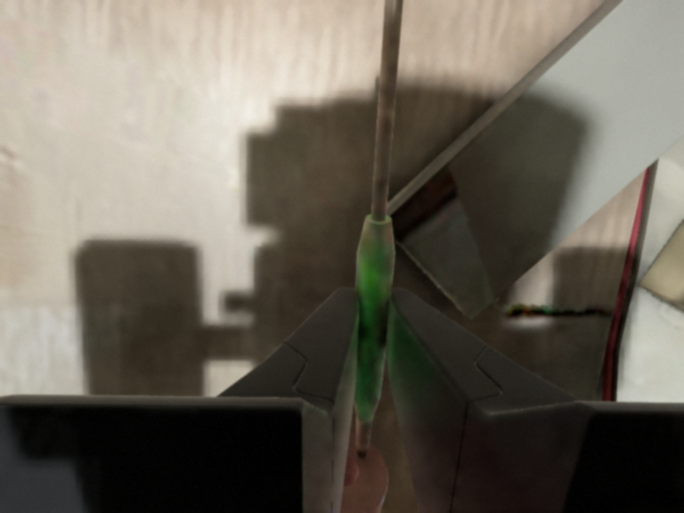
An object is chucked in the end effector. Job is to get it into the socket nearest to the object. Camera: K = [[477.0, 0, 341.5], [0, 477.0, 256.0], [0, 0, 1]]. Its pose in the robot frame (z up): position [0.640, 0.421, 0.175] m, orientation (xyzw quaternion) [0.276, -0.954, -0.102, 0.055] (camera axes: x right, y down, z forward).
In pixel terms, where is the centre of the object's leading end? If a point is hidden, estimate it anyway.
(361, 454)

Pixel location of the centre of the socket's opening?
(339, 469)

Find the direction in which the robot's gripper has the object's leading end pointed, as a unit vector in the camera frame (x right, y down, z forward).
[-0.03, 0.87, 0.49]

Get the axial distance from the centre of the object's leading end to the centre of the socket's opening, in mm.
1.2 mm

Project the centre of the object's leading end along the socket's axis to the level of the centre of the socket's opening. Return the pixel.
(361, 457)

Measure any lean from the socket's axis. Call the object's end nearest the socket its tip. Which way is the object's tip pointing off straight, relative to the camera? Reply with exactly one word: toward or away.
away

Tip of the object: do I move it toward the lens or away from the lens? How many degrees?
Toward the lens, 1.8°

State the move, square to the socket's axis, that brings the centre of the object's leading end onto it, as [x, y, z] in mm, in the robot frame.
[4.9, 3.5, 4.1]

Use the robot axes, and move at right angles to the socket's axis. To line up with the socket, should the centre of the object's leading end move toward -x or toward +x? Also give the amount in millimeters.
+x, 4.9 mm

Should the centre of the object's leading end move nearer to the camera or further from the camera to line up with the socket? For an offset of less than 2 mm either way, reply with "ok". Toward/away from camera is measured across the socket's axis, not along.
nearer

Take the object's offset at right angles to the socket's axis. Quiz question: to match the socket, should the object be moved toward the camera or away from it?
Toward it

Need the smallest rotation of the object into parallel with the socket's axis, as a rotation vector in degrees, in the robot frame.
[1, -2, -7]

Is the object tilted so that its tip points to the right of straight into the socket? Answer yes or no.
yes

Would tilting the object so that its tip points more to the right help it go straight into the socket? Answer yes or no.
no
